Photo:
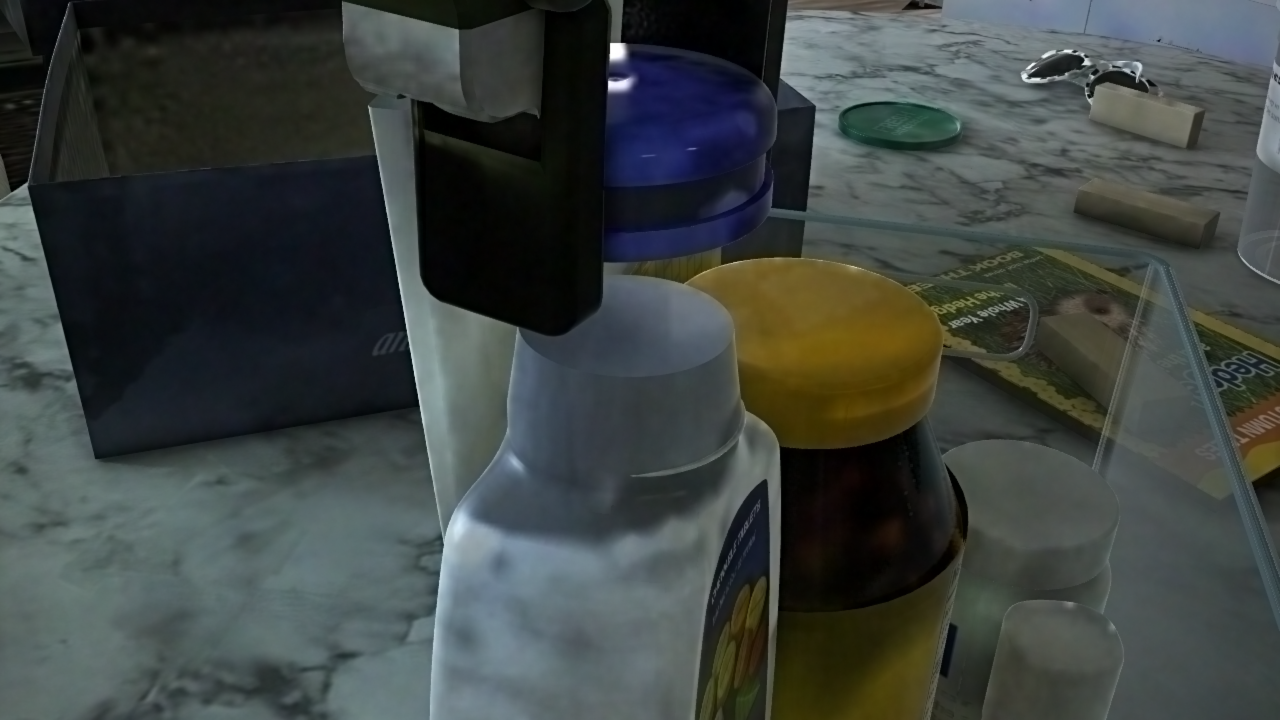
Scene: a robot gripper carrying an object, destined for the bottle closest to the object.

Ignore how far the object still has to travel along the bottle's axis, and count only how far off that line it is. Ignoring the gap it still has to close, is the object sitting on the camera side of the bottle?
Yes
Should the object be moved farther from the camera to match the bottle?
Yes
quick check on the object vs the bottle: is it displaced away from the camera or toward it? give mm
toward the camera, 5.2 mm
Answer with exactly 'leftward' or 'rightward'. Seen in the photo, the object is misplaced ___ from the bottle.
leftward
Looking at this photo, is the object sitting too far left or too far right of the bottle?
It's sitting too far left.
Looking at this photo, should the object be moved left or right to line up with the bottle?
It should be moved right.
